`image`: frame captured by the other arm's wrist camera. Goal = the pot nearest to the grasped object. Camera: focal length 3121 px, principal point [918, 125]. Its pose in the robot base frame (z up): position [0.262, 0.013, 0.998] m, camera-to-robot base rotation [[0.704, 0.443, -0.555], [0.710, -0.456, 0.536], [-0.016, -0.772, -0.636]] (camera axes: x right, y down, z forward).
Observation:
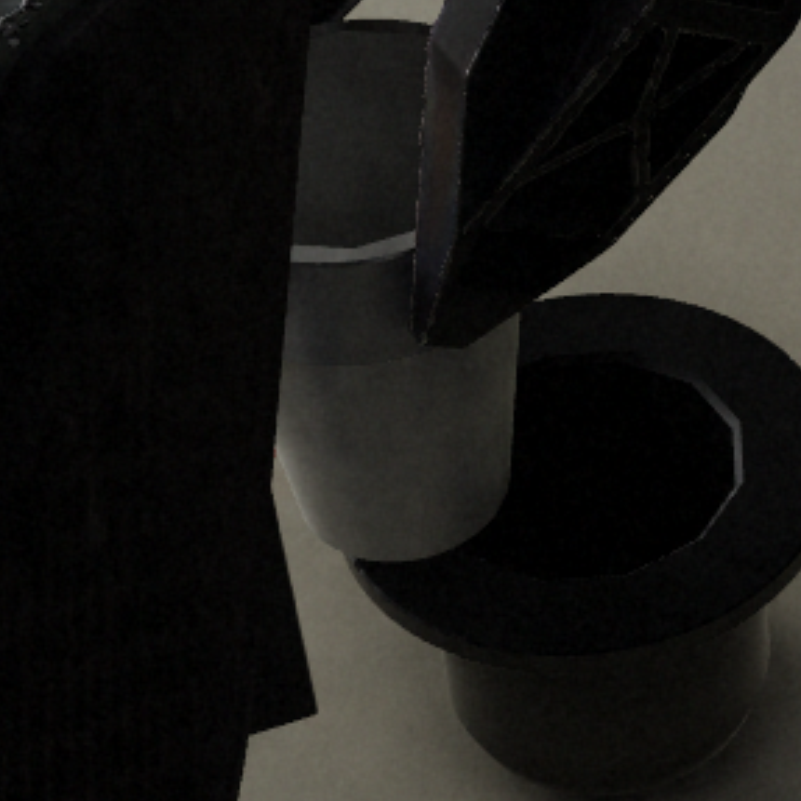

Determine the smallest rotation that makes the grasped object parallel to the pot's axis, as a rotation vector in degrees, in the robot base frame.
[0, -1, 0]
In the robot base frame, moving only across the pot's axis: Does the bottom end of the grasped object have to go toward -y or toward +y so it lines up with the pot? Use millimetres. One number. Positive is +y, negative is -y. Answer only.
+18.1
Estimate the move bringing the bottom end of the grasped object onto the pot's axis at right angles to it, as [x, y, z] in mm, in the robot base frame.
[4.2, 18.1, 0.0]
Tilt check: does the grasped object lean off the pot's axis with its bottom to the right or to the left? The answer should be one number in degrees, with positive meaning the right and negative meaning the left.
0
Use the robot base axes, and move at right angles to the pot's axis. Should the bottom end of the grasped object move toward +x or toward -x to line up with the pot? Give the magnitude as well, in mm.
4.2 mm +x
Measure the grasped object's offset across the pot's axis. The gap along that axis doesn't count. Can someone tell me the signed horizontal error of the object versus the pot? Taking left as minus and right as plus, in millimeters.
-17.5 mm
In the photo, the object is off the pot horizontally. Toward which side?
The left side
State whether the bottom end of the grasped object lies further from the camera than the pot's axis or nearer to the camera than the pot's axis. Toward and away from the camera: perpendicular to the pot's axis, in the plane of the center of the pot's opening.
nearer
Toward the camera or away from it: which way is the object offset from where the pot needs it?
Toward
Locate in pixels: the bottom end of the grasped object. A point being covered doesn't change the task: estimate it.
[404, 484]
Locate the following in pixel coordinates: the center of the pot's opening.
[584, 461]
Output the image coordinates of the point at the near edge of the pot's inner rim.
[604, 573]
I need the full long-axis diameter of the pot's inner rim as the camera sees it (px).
309
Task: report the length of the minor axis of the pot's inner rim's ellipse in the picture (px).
217
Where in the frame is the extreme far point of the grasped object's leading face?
[396, 409]
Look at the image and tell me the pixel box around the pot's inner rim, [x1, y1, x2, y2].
[431, 355, 737, 575]
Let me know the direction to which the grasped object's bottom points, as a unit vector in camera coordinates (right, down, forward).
[0.00, 0.76, 0.65]
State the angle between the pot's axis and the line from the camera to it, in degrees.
45
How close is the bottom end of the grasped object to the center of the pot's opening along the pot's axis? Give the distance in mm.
7.0 mm
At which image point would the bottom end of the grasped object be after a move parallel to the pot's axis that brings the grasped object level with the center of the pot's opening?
[413, 535]
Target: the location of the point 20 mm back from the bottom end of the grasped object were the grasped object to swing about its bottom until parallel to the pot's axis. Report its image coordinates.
[378, 332]
